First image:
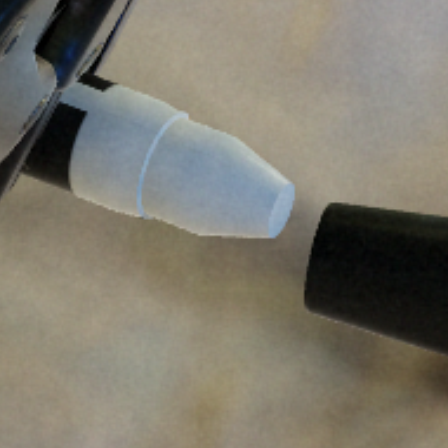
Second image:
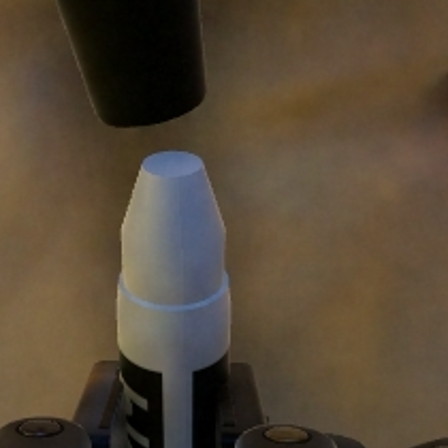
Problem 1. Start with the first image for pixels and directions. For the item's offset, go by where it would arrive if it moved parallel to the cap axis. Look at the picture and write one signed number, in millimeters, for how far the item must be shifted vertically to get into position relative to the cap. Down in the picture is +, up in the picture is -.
+5.1 mm
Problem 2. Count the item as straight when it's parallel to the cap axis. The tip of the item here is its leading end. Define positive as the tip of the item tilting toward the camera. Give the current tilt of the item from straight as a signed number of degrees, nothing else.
6
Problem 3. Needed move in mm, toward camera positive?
-8.7 mm
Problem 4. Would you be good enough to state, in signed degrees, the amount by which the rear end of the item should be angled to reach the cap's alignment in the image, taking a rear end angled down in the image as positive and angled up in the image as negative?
+8°
